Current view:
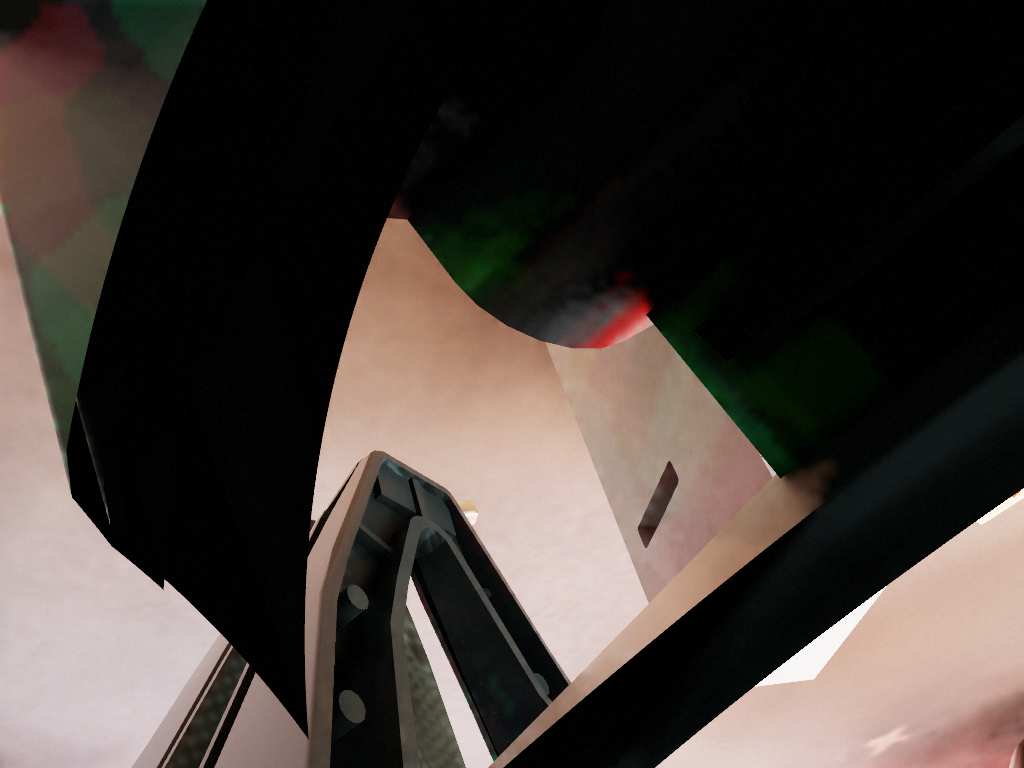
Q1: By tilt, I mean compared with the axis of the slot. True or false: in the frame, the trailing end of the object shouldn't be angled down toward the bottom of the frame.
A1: True
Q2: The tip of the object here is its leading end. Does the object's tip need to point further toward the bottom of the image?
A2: Yes
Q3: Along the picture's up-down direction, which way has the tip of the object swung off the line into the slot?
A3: Upward
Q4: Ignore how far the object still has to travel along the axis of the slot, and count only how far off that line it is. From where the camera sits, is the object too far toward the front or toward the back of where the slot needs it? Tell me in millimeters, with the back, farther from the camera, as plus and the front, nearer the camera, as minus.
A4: -0.7 mm
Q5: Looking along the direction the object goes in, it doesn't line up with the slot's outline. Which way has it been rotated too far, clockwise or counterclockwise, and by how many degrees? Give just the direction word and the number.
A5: clockwise 3
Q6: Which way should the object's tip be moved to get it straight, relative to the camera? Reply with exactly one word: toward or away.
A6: toward
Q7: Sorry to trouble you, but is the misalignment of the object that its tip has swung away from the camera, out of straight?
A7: Yes
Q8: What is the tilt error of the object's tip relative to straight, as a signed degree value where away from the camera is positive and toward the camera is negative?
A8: +3°
